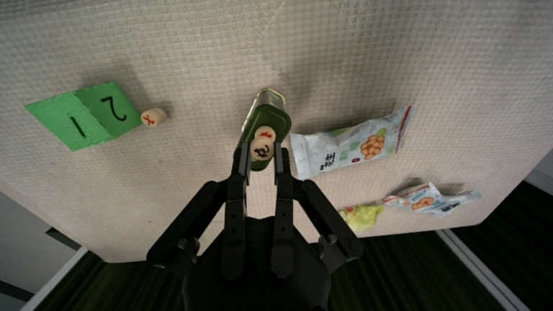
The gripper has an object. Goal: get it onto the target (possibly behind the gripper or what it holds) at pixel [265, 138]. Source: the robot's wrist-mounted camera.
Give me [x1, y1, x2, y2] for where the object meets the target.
[220, 90, 320, 190]
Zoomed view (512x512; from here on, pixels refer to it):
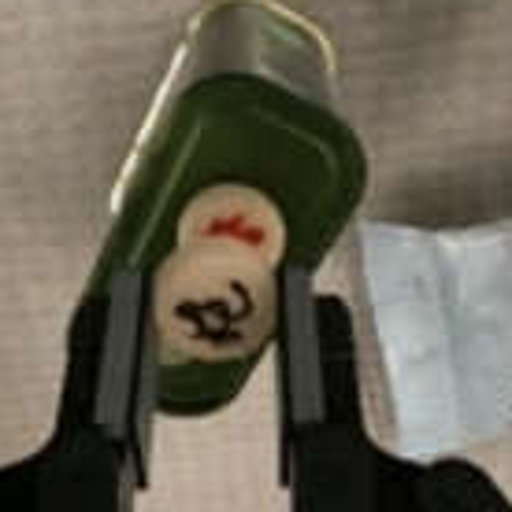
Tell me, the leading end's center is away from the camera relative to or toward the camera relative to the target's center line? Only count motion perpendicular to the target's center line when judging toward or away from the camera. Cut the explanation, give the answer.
toward
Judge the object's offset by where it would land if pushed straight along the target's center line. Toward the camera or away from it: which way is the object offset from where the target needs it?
Toward
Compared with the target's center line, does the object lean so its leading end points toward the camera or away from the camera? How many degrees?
0 deg
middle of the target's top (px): (230, 246)
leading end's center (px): (216, 286)
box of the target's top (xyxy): [180, 200, 280, 290]
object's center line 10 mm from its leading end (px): (215, 312)
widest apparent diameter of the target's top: 102 px
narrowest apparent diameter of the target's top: 89 px
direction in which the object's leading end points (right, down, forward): [-0.04, -0.55, 0.83]
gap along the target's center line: 28 mm
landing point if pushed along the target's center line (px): (220, 225)
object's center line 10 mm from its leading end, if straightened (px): (215, 312)
